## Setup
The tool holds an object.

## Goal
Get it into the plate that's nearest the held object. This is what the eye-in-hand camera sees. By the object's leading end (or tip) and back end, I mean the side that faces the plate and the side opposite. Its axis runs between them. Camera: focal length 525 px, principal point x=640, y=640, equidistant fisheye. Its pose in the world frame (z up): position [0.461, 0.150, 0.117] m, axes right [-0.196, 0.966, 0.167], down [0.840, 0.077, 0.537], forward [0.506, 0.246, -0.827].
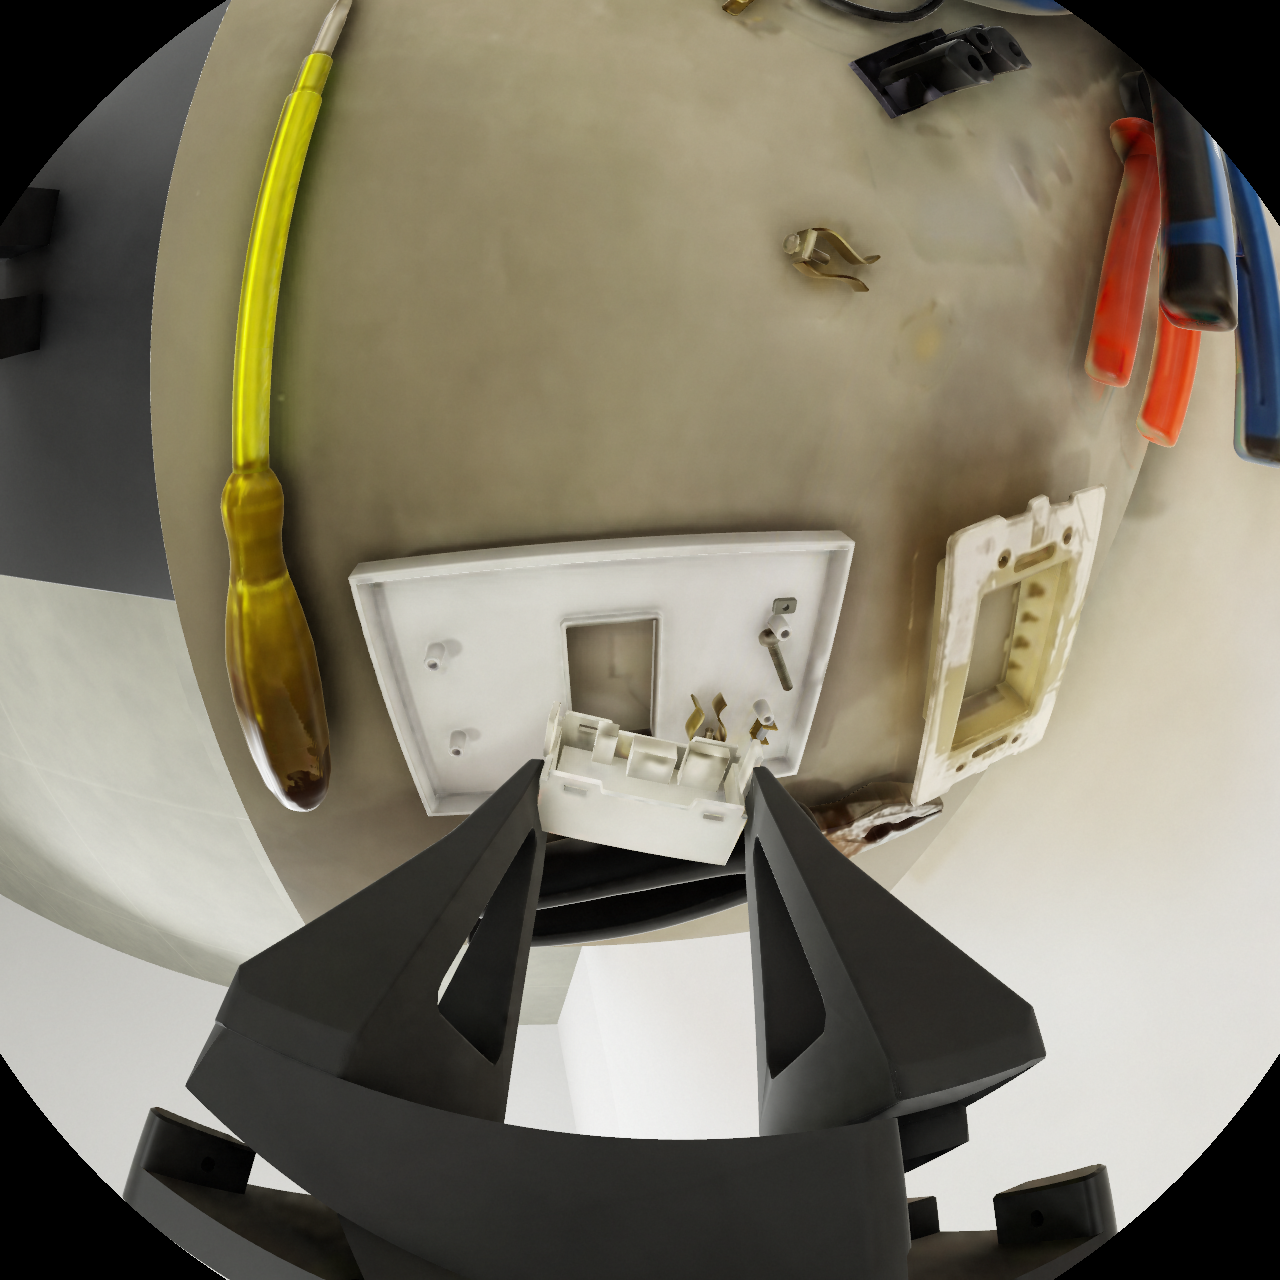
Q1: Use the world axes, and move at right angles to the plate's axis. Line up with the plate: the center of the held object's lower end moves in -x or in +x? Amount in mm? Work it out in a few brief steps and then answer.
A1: Move right ≈ -3.5 mm, along [-0.34, 0.94, 0.00]
Move away from the camera ≈ -0.2 mm, along [0.94, 0.34, 0.00]
x: -3.5 × -0.34 + -0.2 × 0.94 = 1.0 mm
Answer: +x, 1.0 mm
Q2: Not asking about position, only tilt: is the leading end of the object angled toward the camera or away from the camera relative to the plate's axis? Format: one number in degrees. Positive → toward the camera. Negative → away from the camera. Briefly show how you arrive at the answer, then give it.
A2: Leading end at x=643, y=760
10 mm back along its center line: x=641, y=788
If it were straight, that would be at x=651, y=792
The difference has a component of 5.2 px toward the camera
At about 2.91 px/mm, that's 5.2 / 2.91 = 1.8 mm
Its back end leans asin(1.8 / 10) = 10° that way, so its leading end points away from the camera
Answer: -10
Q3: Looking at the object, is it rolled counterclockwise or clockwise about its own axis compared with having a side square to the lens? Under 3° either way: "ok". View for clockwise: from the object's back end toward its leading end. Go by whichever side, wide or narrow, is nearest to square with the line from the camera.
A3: clockwise
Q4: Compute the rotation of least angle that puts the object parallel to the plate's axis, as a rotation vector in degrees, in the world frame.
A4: [-14, 6, 0]
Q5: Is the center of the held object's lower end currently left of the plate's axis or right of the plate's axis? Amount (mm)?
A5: right, 3.5 mm
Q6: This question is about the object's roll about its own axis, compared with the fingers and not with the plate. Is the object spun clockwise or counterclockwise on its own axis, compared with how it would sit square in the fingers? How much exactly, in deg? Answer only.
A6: clockwise, 12°
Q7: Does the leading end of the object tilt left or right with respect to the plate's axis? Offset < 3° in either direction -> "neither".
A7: right
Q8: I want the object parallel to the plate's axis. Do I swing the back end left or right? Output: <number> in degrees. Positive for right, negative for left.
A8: 11
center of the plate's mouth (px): x=615, y=700
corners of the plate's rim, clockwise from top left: x=354, y=584, x=848, y=549, x=794, y=771, x=432, y=813
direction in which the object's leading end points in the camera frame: [0.06, -0.42, 0.91]
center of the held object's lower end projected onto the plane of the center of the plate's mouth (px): x=628, y=698
